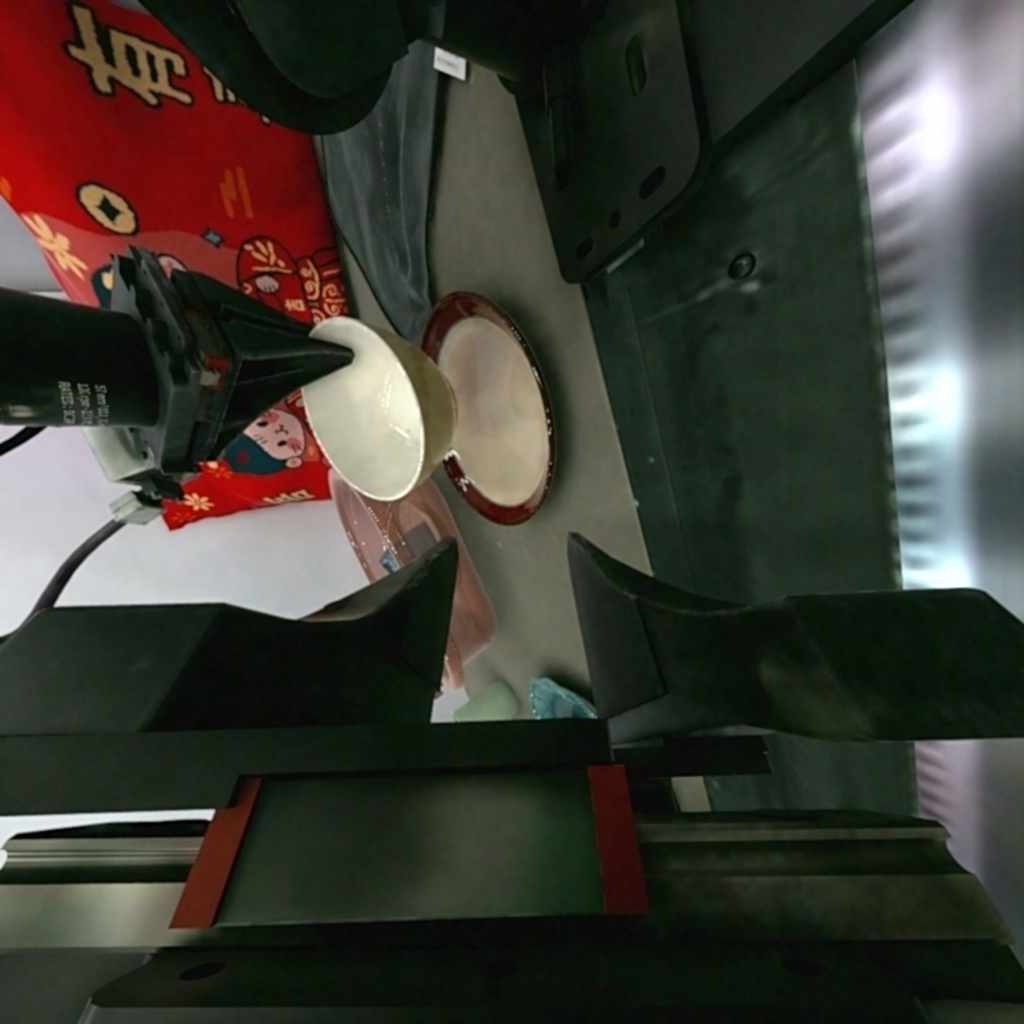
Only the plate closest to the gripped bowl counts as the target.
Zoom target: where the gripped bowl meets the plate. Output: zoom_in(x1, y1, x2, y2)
zoom_in(140, 50, 730, 640)
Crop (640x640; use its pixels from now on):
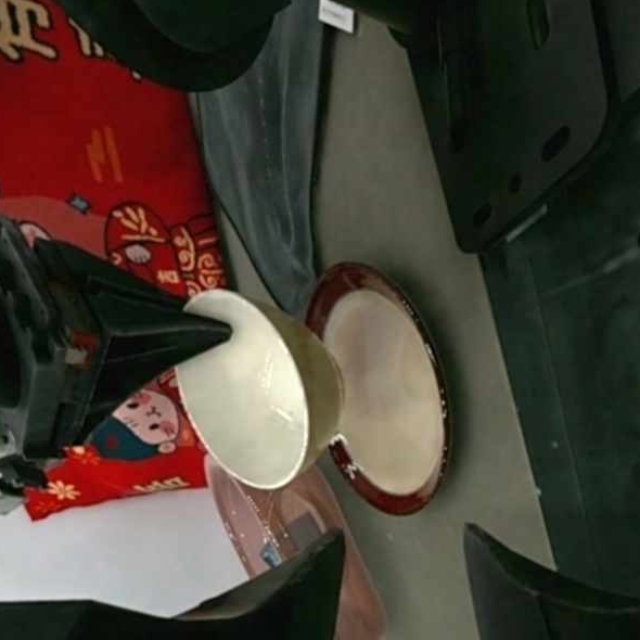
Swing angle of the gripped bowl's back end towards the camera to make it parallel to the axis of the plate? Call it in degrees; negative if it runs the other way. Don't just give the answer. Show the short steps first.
If it were straight, the gripped bowl would be seen about 67° from end-on
It's seen about 44° from end-on
Its back end leans 67 - 44 = 23° towards the camera, so its leading end points away from the camera
Final answer: -23
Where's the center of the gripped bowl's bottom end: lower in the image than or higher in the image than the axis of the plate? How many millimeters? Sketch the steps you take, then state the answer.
Leading end at (309, 386), plate at (360, 407)
Gap along the axis ≈ 38.7 mm
Pushed straight in, it lands at (351, 377)
Its miss has a component of 31.3 px up in the image
Scale that way ≈ 1.25 px/mm
Offset = 31.3 / 1.25 = 25.0 mm
Final answer: 25.0 mm higher
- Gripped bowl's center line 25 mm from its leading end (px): (284, 391)
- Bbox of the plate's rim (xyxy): [304, 267, 443, 513]
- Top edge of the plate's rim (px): (325, 276)
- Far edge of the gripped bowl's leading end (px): (279, 395)
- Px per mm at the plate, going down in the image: 1.2
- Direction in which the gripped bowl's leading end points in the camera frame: [0.48, -0.40, 0.78]
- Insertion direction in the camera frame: [0.77, -0.37, 0.52]
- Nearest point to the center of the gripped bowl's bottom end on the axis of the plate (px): (319, 418)
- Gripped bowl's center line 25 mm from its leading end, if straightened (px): (278, 393)
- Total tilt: 22 deg
